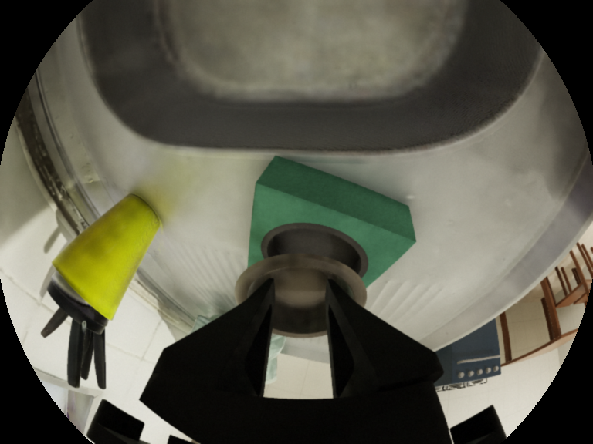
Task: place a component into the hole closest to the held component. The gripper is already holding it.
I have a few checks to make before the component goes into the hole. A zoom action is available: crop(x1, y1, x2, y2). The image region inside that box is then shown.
crop(220, 140, 430, 350)
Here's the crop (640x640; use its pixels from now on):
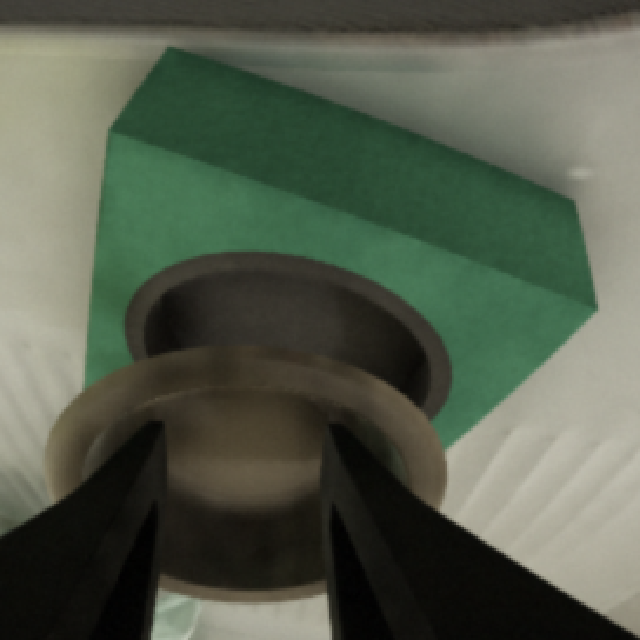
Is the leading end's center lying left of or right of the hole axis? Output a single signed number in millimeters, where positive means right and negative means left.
-3.6
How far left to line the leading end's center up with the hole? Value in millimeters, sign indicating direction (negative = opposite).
-3.6
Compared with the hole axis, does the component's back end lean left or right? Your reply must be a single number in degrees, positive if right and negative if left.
9
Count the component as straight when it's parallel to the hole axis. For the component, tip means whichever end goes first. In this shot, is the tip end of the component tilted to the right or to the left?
It's tilted to the left.
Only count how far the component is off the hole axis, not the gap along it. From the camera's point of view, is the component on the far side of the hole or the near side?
The far side
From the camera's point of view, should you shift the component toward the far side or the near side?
The near side
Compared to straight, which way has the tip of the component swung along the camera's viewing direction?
Away from the camera
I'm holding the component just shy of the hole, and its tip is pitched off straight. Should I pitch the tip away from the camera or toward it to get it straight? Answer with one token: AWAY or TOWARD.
TOWARD
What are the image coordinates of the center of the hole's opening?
(283, 372)
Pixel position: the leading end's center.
(246, 436)
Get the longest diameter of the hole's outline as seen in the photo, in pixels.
292 px
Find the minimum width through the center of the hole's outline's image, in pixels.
167 px
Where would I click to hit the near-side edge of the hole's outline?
(309, 276)
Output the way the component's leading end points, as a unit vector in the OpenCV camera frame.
[0.05, -0.48, 0.88]
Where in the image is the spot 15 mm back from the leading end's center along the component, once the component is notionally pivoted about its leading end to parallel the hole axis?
(227, 506)
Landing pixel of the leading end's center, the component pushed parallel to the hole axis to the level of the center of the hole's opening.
(258, 393)
